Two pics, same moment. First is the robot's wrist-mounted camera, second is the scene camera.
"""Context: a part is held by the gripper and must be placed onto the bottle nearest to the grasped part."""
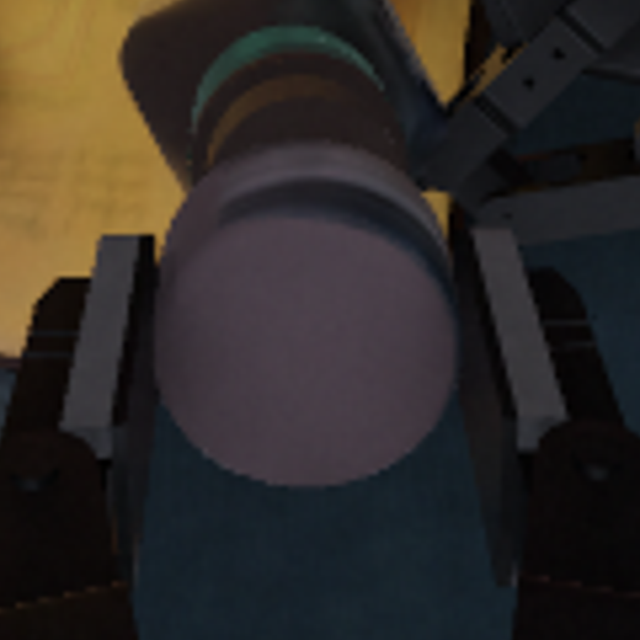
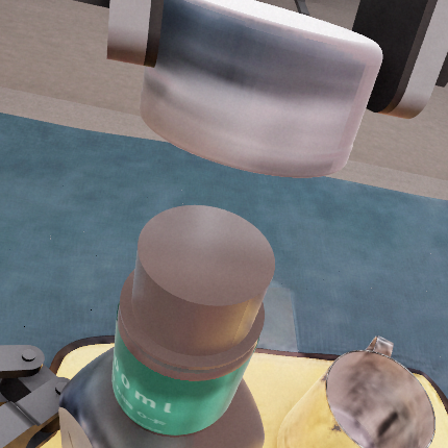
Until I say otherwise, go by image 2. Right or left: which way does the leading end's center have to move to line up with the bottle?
left

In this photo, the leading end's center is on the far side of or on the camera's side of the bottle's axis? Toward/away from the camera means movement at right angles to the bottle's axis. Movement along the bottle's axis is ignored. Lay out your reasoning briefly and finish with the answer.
Image 2: leading end at (245, 131), bottle at (208, 250)
Image 1: leading end at (304, 271), bottle at (306, 197)
Let g be the gap along the axis, d the offset away from image 2's camera, and s the offset to the right in image 2
s ≈ 0.8 mm
In image 2 it looks 23.3 mm out along the axis: 0.72 g + 0.69 d = 23.3
In image 1 it looks 9.7 mm out along the axis: 0.27 g + 0.87 d - 0.42 s = 9.7
Solving: g = 30.3 mm, d = 2.1 mm
=> far side

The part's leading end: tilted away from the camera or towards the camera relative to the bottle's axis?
towards
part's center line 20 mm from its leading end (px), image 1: (307, 355)
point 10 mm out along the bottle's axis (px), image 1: (309, 215)
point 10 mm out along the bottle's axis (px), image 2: (217, 217)
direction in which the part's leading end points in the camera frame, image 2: [-0.24, 0.82, 0.51]
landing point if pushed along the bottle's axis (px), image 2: (214, 244)
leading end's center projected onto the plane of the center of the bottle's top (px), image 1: (296, 210)

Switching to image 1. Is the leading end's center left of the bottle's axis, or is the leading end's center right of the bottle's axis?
left

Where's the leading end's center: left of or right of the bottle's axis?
left

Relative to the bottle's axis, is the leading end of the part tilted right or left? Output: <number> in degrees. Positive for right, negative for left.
3

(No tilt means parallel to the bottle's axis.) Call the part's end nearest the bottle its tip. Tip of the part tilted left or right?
Right
